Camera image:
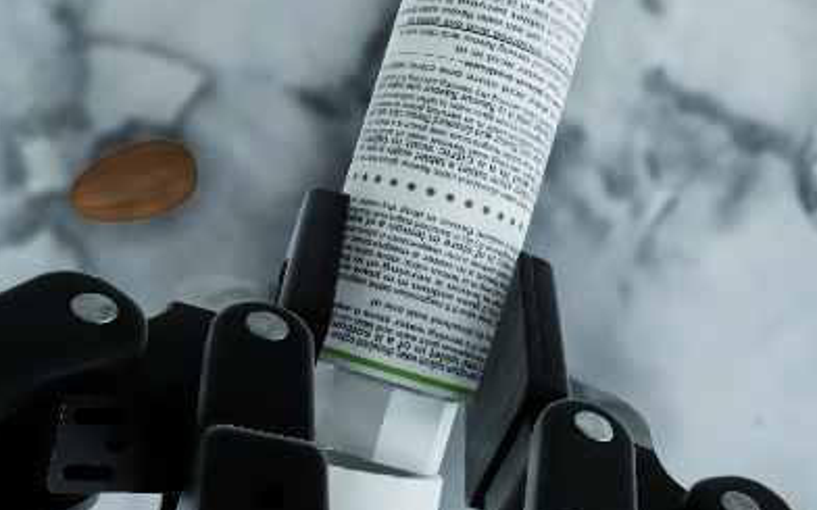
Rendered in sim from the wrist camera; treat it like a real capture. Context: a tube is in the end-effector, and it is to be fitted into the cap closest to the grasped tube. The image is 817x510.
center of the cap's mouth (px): [348, 460]
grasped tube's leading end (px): [362, 451]
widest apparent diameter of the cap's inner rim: 166 px
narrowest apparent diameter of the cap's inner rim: 16 px
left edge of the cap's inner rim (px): [265, 444]
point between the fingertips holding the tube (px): [415, 269]
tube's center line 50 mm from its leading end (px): [457, 138]
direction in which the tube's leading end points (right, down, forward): [-0.29, 0.95, -0.11]
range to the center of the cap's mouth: 17.0 cm
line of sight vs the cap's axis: 84.6°
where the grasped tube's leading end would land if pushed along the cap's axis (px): [360, 461]
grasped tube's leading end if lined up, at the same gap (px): [350, 449]

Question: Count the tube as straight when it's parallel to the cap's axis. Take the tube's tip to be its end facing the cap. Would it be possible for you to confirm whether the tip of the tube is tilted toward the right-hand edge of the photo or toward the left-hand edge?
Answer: It is tilted toward the left-hand edge.

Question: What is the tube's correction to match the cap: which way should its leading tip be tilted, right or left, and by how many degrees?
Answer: Right, 6.0 degrees

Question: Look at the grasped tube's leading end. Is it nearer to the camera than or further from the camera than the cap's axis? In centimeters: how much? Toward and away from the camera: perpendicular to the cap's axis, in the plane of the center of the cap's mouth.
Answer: Unclear from this view: probably between 0.30 cm nearer and 1.10 cm further. I'd look again from closer, or from another side.
